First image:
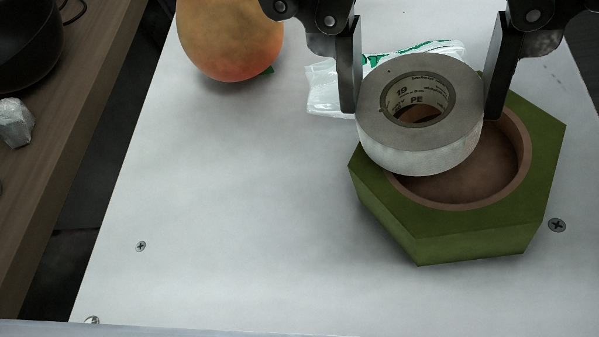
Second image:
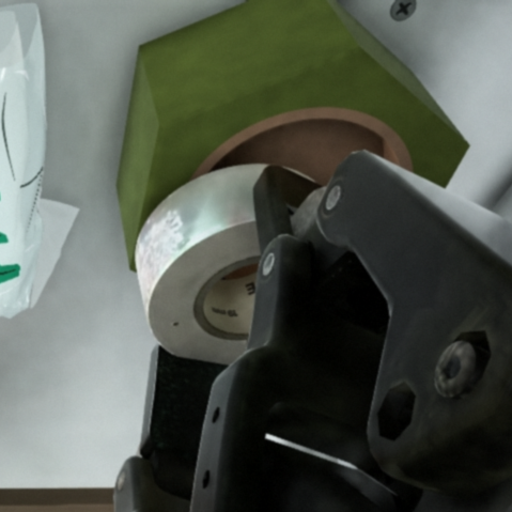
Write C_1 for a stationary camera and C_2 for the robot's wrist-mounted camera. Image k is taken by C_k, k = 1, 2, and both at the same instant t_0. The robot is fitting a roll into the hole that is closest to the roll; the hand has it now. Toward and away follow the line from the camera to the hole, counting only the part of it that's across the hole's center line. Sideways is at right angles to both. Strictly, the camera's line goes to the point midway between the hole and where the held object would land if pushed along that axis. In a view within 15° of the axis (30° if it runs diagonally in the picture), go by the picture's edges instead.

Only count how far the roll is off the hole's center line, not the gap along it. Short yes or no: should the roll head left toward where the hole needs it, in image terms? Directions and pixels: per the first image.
No

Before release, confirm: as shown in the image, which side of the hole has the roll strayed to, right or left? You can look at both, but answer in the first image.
Left

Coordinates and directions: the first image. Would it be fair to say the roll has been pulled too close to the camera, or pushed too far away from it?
pushed

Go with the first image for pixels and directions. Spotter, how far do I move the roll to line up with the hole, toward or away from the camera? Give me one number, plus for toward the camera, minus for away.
+10.7 mm
